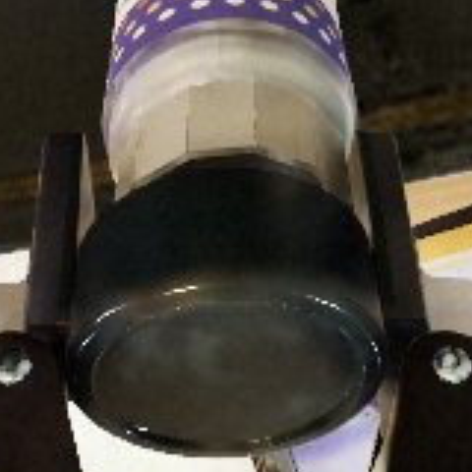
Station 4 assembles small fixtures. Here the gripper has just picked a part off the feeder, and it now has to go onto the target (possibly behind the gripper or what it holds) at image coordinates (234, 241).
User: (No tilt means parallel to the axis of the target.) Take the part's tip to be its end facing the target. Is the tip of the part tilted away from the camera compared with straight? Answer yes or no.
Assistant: no
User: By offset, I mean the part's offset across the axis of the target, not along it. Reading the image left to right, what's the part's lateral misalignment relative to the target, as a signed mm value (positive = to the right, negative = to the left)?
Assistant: -1 mm
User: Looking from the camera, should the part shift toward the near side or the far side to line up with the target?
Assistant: Far side
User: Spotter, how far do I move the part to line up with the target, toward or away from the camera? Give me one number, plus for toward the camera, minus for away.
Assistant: -2 mm
